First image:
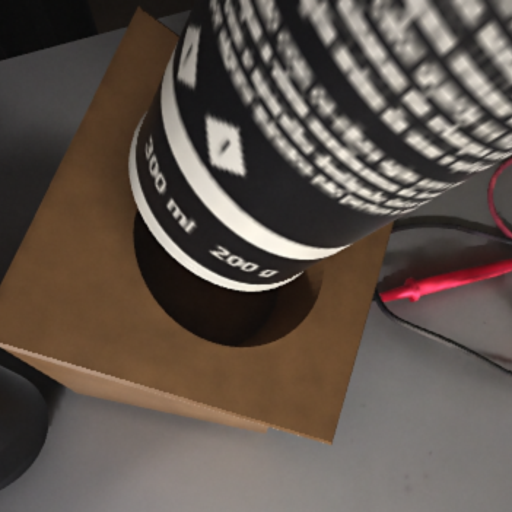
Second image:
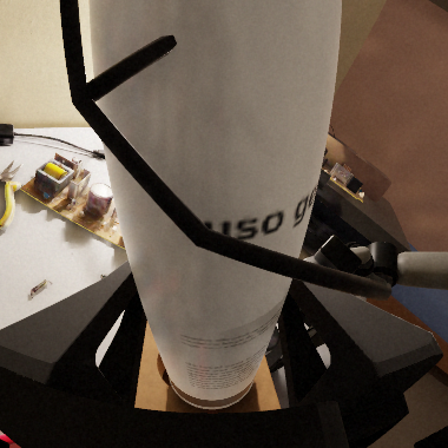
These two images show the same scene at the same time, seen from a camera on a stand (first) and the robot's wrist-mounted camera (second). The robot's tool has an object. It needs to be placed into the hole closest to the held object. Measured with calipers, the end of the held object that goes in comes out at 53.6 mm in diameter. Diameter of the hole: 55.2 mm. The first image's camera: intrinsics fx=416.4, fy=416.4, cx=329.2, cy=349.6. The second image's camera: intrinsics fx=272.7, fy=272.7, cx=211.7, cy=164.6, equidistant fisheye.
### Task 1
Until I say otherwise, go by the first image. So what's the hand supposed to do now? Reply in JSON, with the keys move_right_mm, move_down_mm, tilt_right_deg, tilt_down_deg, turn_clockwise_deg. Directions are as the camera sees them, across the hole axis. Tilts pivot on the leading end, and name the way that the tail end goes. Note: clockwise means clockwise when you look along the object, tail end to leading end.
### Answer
{"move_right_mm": 3.2, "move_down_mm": 13.1, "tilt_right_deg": -5, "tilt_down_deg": 8, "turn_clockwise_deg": 0}
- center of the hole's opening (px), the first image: [241, 249]
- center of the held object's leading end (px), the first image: [235, 195]
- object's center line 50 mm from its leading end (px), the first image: [357, 67]
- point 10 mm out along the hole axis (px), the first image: [254, 240]
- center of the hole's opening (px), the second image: [198, 361]
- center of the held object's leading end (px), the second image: [211, 371]
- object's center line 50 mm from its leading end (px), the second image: [212, 339]
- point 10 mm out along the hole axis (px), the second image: [198, 353]
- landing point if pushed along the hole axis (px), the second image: [211, 374]
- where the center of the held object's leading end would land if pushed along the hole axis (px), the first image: [230, 200]
